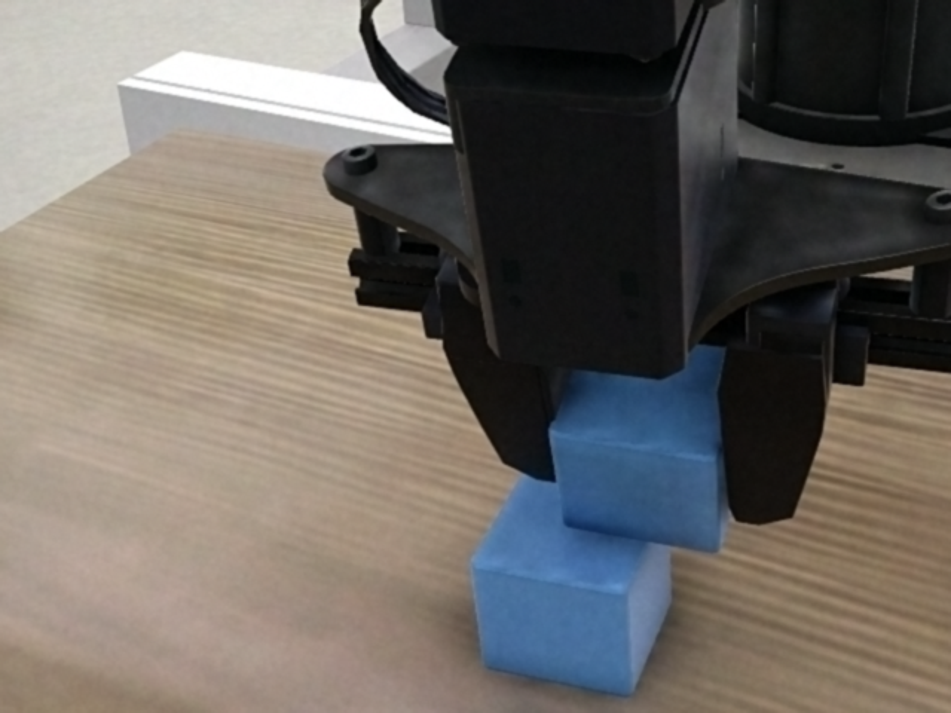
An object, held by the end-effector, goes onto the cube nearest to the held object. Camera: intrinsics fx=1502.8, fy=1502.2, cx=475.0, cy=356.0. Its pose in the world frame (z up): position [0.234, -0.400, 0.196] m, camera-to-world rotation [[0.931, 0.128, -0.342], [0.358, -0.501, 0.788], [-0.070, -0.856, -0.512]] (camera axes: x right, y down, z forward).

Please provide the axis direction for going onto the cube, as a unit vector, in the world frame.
[0.00, 0.00, -1.00]
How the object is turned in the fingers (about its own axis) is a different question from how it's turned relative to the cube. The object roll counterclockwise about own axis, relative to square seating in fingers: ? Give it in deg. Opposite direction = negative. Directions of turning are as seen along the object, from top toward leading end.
-3
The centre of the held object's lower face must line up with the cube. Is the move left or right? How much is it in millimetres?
Left, 16.4 mm
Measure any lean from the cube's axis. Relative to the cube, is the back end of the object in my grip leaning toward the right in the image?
No
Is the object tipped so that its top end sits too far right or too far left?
left
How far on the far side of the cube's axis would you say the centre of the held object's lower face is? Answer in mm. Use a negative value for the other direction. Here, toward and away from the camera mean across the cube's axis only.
7.7
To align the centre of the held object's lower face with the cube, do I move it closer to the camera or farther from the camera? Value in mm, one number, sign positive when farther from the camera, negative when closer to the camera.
-7.7
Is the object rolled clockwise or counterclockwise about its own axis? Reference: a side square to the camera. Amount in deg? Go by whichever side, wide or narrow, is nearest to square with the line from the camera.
Clockwise, 19 deg
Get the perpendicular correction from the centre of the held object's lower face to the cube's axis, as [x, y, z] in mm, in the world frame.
[-13.4, -12.3, 0.0]
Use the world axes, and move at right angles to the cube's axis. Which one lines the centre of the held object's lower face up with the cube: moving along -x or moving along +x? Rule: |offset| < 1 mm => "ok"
-x
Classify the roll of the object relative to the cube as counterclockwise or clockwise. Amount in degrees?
0 deg
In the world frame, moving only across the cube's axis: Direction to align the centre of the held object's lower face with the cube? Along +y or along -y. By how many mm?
-y, 12.3 mm
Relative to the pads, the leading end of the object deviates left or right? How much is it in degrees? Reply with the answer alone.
Right, 1 deg
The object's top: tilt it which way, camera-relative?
Away from the camera.
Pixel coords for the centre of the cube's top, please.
(570, 526)
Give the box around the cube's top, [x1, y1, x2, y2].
[467, 469, 669, 590]
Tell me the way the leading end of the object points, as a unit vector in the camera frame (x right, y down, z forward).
[0.15, 0.68, 0.71]
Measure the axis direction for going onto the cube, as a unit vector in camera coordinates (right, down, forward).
[0.07, 0.86, 0.51]
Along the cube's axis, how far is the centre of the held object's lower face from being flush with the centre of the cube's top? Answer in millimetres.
4.3 mm
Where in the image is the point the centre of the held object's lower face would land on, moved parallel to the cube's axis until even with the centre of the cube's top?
(658, 499)
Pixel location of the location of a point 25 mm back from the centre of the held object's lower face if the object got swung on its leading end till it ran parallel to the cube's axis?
(657, 366)
